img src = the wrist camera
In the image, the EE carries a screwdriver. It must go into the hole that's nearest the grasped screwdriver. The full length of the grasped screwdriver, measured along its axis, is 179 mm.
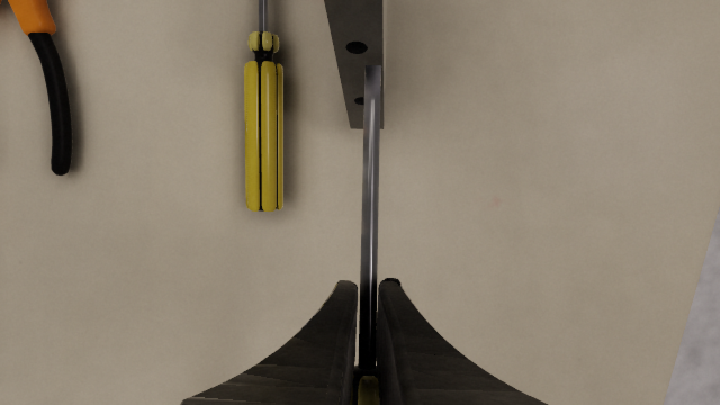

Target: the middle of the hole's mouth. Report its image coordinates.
(356,47)
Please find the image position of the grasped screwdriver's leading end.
(373,66)
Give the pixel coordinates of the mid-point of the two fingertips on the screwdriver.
(368,308)
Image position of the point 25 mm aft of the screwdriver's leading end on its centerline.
(371,145)
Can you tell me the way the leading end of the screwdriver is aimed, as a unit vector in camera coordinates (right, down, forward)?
[0.02, -0.99, 0.10]
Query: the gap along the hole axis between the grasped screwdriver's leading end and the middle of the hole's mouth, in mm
4.9
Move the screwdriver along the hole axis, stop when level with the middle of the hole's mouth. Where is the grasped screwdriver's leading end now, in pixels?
(373,51)
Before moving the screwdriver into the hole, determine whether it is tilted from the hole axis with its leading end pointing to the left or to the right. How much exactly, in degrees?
1° left
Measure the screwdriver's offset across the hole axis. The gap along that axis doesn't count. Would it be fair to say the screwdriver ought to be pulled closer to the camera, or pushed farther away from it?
pulled
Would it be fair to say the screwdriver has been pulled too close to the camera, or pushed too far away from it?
pushed
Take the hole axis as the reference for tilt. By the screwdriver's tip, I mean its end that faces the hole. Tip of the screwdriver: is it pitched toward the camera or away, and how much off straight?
Toward, 7°
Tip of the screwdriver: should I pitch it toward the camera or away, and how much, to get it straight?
Away, 7°
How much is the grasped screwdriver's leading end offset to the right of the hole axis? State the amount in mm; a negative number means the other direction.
5.3
